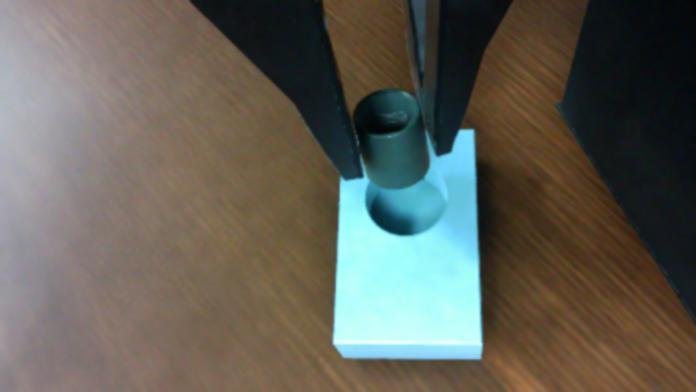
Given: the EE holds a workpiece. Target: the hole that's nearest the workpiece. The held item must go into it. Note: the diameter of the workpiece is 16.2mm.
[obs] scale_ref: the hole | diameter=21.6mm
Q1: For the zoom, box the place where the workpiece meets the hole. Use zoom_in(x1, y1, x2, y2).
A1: zoom_in(340, 90, 530, 280)
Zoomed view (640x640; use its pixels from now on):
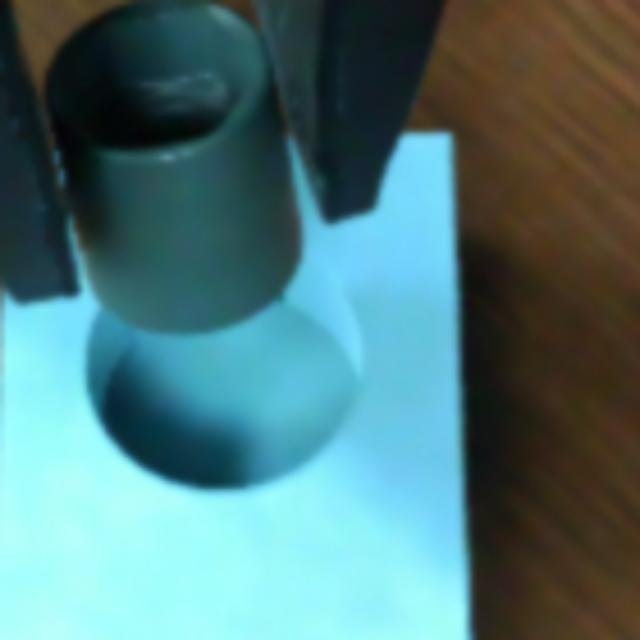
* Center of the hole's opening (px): (222, 359)
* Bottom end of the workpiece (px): (194, 254)
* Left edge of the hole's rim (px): (85, 383)
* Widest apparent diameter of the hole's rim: 278 px
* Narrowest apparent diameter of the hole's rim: 254 px
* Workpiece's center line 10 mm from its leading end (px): (175, 161)
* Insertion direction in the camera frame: [0.14, 0.40, 0.91]
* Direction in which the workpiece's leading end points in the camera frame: [0.18, 0.62, 0.77]

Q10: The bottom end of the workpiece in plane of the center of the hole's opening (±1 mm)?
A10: No
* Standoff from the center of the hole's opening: 14 mm
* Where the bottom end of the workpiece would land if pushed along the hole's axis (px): (208, 333)

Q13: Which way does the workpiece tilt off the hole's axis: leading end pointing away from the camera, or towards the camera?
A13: Towards

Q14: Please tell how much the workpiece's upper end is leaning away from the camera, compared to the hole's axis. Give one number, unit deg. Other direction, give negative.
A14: 15

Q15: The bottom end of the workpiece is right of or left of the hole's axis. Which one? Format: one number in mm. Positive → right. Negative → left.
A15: -1

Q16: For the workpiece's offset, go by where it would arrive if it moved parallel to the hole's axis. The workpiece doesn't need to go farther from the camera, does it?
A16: No, it doesn't.

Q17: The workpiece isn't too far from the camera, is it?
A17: Yes, it is.
